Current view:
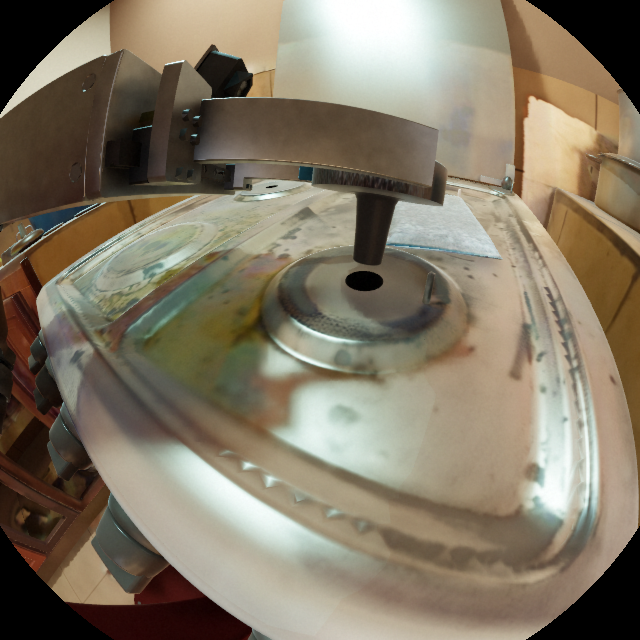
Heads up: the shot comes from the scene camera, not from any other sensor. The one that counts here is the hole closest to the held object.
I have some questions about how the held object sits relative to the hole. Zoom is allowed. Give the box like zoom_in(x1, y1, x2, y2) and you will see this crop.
zoom_in(260, 120, 480, 340)
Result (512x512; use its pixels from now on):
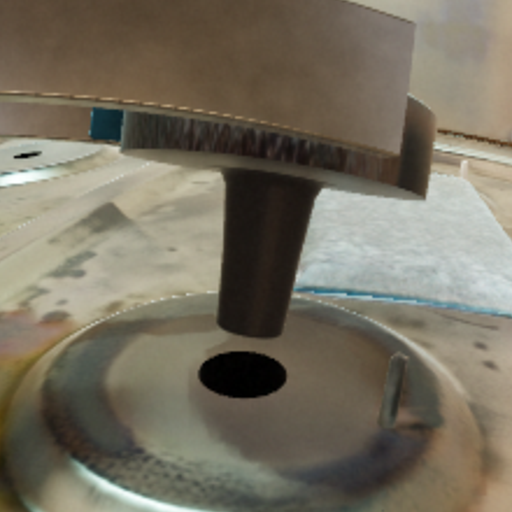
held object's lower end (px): (249, 331)
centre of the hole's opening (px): (242, 373)
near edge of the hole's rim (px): (241, 398)
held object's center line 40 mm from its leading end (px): (274, 149)
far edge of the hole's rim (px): (243, 351)
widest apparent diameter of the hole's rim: 89 px
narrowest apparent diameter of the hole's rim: 47 px
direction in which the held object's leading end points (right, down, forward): [-0.10, 0.90, 0.43]
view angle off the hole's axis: 58°
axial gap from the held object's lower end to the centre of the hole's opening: 14.3 mm
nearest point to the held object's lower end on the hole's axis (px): (243, 320)
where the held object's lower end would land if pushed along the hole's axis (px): (248, 385)

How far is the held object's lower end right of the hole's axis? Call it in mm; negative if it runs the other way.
1.3

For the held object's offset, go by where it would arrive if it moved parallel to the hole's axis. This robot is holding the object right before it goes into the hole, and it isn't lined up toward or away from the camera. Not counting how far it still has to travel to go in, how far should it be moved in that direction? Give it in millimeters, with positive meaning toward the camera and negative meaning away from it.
-5.3 mm

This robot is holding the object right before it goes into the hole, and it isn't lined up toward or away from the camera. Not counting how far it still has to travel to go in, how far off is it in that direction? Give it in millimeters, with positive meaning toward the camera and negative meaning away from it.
+5.3 mm

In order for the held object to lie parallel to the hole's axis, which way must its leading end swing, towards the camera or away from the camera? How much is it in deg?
away, 16°

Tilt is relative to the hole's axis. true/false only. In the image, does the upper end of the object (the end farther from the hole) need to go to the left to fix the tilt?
true

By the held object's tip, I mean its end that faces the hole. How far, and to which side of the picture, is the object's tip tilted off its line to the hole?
8° to the left
